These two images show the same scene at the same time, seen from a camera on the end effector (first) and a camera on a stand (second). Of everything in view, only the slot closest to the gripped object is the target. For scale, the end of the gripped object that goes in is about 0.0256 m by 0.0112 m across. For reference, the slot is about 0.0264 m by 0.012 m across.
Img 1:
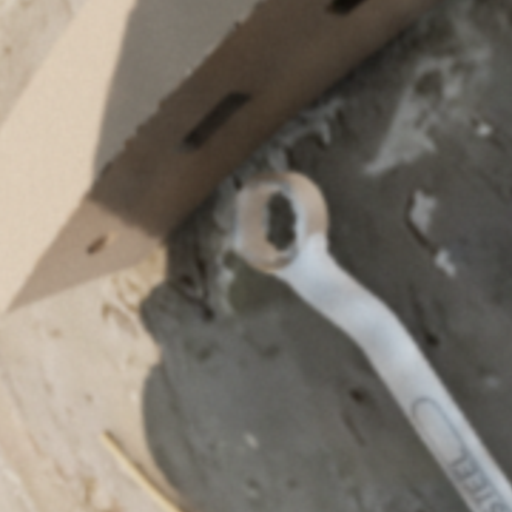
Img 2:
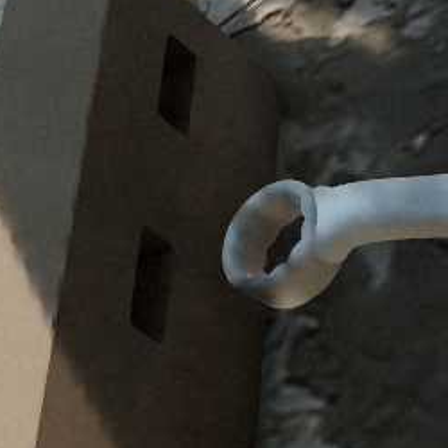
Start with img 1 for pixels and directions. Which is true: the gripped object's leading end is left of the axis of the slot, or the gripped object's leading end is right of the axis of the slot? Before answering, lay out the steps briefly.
Leading end at (254, 183), slot at (211, 124)
Gap along the axis ≈ 20.9 mm
Pushed straight in, it lands at (217, 122)
Its miss has a component of 6.3 px right
Scale that way ≈ 3.7 px/mm
Offset = 6.3 / 3.7 = 1.7 mm
Answer: Right

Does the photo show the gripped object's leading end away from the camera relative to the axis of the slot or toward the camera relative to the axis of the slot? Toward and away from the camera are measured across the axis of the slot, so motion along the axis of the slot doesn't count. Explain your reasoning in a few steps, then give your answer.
Img 1: leading end at (254, 183), slot at (211, 124)
Img 2: leading end at (236, 265), slot at (152, 284)
Let g be the gap along the axis, d the offset away from img 1's camera, and s the offset to the right in img 1
s ≈ 1.7 mm
In img 1 it looks 20.1 mm out along the axis: 0.93 g + 0.37 d = 20.1
In img 2 it looks 1.2 mm across the axis (down is positive): 0.93 d - 0.36 s = 1.2
Solving: g = 20.8 mm, d = 1.9 mm
Answer: Away

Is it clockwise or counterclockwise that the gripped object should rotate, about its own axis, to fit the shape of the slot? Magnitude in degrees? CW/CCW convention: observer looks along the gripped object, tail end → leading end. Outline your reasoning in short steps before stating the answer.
Across its leading end, its midline runs from (241, 197) to (268, 169)
Matched to the slot, that would run from (241, 197) to (269, 169)
So it's rolled about 2° counterclockwise
Answer: Clockwise, 2°

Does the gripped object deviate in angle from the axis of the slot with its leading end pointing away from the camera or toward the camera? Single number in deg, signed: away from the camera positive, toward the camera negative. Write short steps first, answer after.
If it were straight, the gripped object would be seen about 75° from end-on
It's seen about 68° from end-on
Its tail end leans 75 - 68 = 7° toward the camera, so its leading end points away from the camera
Answer: 7

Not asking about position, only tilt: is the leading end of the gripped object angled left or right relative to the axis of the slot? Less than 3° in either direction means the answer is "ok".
ok

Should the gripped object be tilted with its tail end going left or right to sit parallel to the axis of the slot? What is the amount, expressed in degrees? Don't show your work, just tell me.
0°
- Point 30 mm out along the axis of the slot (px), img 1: (266, 213)
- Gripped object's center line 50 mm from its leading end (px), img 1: (354, 339)
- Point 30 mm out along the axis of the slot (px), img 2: (265, 251)
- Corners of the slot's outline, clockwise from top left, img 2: (142, 222), (175, 247), (163, 347), (128, 323)
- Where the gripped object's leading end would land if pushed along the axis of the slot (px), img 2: (159, 287)

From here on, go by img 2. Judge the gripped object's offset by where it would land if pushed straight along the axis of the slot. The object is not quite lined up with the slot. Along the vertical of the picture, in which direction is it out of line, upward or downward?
Downward
